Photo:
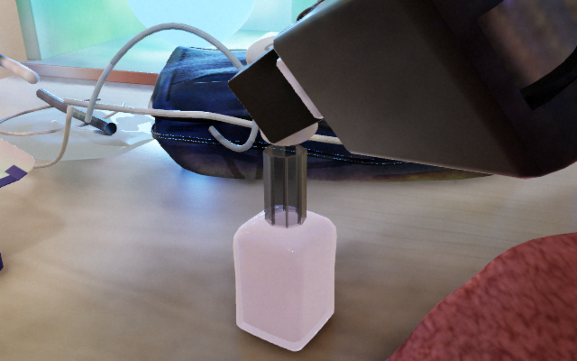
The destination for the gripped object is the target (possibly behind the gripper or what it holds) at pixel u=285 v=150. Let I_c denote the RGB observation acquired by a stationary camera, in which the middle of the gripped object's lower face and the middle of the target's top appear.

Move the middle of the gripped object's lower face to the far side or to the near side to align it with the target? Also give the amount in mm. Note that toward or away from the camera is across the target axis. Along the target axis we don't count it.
Near side, 2.2 mm
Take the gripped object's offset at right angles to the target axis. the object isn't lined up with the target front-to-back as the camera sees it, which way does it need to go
forward, toward the camera
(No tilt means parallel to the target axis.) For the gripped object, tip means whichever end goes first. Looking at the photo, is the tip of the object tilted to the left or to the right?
To the right.
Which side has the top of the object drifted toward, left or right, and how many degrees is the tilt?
Left, 8.1°
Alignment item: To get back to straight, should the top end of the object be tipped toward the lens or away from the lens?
The top end should be tipped 15.2° away from the lens.
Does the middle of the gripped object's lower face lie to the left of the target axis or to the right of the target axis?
Right
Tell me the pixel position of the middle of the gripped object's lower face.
(289, 129)
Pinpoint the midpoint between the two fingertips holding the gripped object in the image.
(275, 85)
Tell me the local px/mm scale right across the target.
3.2
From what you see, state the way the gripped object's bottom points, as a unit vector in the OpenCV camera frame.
[0.14, 0.77, 0.63]
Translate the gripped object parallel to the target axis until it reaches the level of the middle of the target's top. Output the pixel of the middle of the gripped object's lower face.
(289, 147)
